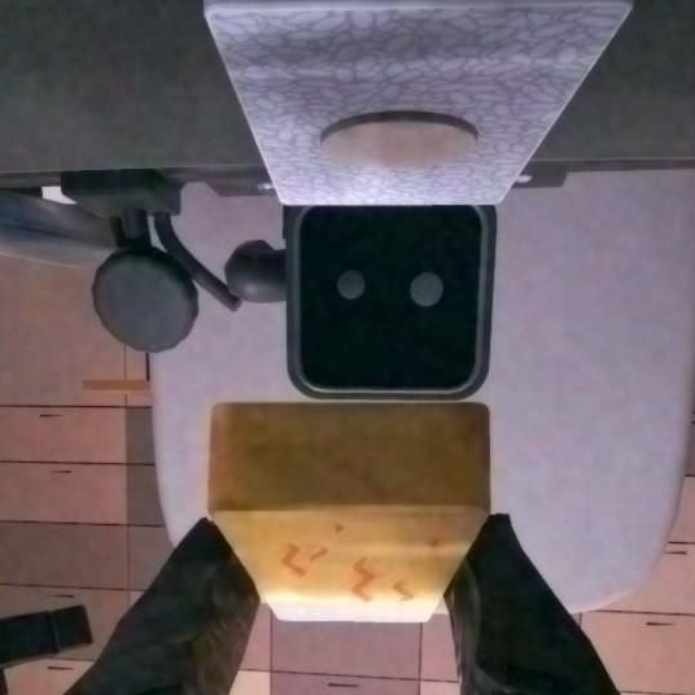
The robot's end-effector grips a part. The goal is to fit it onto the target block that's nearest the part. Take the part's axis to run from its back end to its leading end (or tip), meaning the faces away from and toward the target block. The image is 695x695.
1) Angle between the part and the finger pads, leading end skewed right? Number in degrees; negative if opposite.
0

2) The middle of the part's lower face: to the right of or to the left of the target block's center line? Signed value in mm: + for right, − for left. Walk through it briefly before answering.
Leading end at (351, 503), target block at (399, 147)
Gap along the axis ≈ 43.5 mm
Pushed straight on, it lands at (358, 147)
Its miss has a component of 40.2 px left
Scale that way ≈ 8.22 px/mm
Offset = 40.2 / 8.22 = 4.9 mm
Answer: -4.9

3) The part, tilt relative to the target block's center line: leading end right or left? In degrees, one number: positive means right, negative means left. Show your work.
Leading end at (351, 503)
10 mm back along its center line: (350, 579)
If it were straight, that would be at (349, 579)
The difference has a component of 1.1 px right
At about 7.75 px/mm, that's 1.1 / 7.75 = 0.1 mm
Its back end leans asin(0.1 / 10) = 1° that way, so its leading end points left
Answer: -1

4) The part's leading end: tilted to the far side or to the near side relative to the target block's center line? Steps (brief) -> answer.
If it were straight, the part would be seen about 95° from end-on
It's seen about 75° from end-on
Its back end leans 95 - 75 = 20° to the near side, so its leading end points to the far side
Answer: far side

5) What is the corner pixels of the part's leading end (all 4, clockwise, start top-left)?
(205, 395), (492, 394), (428, 560), (279, 558)

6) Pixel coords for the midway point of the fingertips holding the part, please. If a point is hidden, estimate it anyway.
(351, 520)

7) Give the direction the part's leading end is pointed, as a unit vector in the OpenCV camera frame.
[0.02, -0.98, 0.19]
